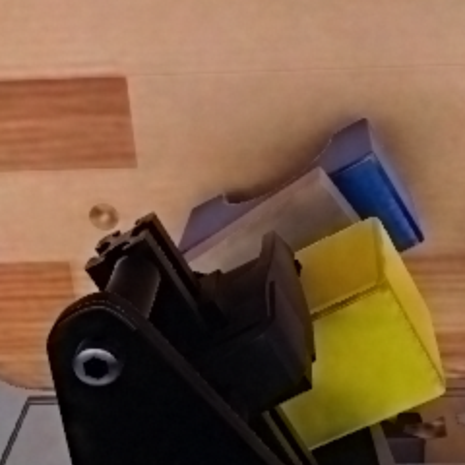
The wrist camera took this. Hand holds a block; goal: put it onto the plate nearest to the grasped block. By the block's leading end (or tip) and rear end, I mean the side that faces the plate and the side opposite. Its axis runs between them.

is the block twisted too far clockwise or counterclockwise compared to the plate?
clockwise

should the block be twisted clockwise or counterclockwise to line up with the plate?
counterclockwise

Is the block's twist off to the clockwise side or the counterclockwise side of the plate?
clockwise

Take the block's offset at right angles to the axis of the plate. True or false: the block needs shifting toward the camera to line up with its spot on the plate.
False

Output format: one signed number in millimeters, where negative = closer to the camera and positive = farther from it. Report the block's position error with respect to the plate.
-3.5

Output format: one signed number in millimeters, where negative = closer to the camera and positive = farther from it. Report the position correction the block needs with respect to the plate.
3.5

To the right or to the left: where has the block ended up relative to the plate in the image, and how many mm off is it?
To the left, 2.2 mm

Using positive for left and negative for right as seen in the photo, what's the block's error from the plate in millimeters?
+2.2 mm
